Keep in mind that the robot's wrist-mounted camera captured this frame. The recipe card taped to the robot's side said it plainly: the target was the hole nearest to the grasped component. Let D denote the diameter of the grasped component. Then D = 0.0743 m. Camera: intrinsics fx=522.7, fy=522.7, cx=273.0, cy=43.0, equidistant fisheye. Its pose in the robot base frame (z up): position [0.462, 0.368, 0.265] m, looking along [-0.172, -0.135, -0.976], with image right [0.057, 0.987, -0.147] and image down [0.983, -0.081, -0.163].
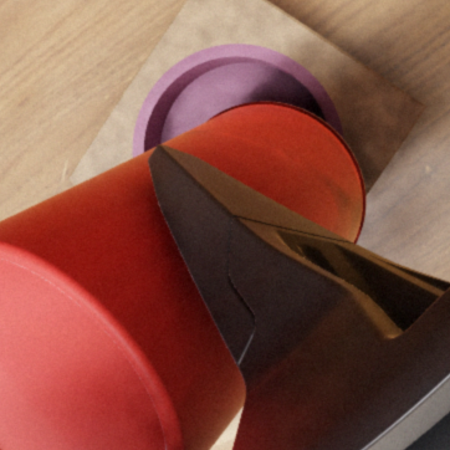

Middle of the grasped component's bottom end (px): (267, 198)
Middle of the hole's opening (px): (233, 152)
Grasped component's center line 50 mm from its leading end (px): (222, 238)
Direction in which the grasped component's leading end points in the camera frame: [0.25, 0.05, 0.97]
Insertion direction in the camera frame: [0.15, 0.16, 0.98]
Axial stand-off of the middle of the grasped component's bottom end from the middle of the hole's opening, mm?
Can't tell exactly when looking along the axis: probably 9 to 32 mm. A look from the side would help.
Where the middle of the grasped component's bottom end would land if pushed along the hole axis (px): (273, 194)
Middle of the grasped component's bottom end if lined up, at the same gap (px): (225, 154)
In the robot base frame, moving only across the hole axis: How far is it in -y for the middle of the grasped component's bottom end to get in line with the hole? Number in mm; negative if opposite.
15
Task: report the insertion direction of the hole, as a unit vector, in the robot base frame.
[0.00, 0.00, -1.00]
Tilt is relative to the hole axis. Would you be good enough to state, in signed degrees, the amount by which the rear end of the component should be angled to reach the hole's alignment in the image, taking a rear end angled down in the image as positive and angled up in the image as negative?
-6°
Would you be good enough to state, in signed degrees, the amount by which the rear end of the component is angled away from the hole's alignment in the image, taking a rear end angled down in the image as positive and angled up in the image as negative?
+6°
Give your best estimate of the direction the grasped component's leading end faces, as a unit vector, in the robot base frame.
[-0.11, 0.11, -0.99]
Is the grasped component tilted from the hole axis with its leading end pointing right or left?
Right
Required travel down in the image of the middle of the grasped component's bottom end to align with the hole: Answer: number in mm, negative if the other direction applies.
-17
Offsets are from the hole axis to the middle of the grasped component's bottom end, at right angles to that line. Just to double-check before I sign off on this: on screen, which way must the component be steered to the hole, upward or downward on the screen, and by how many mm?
Upward, 17 mm
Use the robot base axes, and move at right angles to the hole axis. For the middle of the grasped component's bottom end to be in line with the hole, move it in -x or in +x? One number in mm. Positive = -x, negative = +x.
18
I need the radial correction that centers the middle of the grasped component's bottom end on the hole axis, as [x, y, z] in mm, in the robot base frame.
[-17.6, -15.3, 0.0]
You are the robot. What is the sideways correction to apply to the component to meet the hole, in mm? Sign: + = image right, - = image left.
-16 mm
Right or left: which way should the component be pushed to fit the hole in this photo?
It should be pushed to the left.
